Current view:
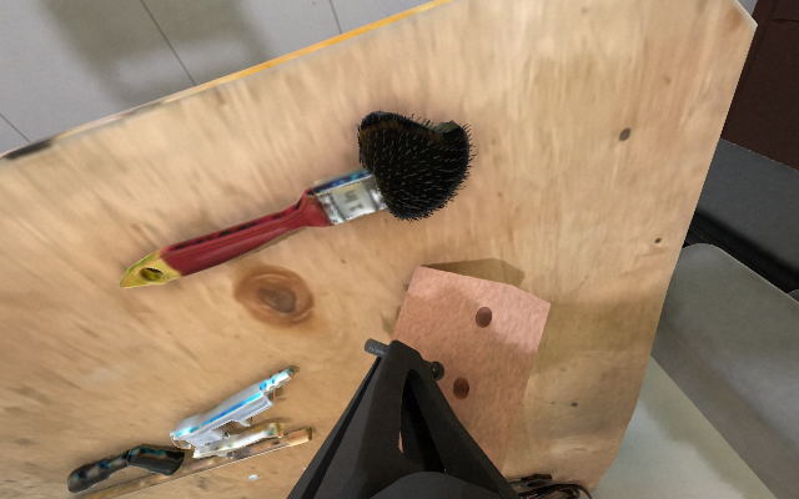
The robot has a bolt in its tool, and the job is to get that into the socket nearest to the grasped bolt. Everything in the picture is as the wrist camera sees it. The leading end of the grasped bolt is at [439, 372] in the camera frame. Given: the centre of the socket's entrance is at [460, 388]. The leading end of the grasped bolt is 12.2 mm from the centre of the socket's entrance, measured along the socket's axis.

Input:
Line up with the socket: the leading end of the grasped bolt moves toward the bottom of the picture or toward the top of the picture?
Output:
down
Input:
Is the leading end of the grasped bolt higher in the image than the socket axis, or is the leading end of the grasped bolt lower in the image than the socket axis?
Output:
higher
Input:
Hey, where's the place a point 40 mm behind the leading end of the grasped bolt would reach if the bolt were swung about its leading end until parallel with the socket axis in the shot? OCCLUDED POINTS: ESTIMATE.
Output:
[368, 356]
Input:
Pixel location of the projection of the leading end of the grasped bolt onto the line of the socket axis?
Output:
[442, 384]
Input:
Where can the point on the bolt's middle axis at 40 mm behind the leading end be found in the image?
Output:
[369, 345]
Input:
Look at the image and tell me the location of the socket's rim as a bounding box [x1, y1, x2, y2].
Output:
[452, 376, 469, 400]
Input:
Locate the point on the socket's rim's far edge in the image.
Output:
[453, 386]
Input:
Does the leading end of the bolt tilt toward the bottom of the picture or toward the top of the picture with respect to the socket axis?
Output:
down
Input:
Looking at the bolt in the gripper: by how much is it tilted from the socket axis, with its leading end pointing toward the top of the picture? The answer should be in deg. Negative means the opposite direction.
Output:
-6
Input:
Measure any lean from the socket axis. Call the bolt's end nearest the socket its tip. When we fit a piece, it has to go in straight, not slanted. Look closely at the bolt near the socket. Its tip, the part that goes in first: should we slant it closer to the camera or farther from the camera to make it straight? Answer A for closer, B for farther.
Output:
B
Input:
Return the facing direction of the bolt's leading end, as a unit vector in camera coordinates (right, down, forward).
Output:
[0.78, 0.44, 0.45]
